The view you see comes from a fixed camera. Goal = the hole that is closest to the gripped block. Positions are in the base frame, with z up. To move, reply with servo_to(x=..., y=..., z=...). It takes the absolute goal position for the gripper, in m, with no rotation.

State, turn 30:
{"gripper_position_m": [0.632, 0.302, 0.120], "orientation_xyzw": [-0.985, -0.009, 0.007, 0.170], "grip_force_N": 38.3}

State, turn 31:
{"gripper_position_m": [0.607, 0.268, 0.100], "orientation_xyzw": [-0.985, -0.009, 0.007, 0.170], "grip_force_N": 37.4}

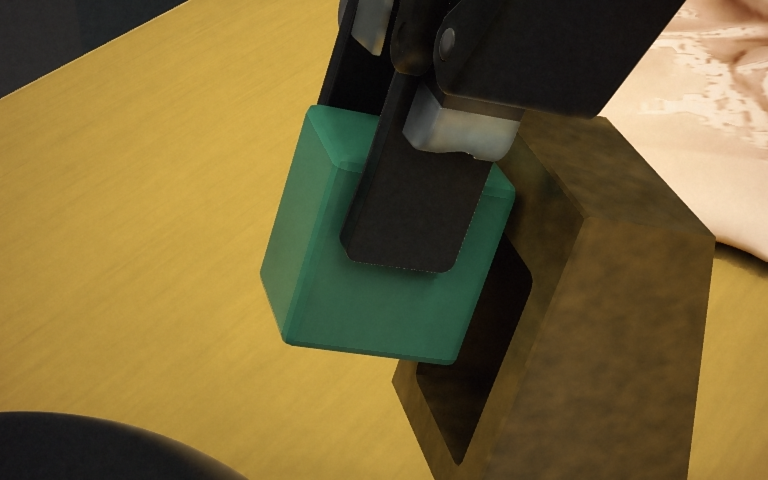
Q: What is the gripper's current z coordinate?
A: 0.100
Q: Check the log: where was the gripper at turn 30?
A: [0.632, 0.302, 0.120]
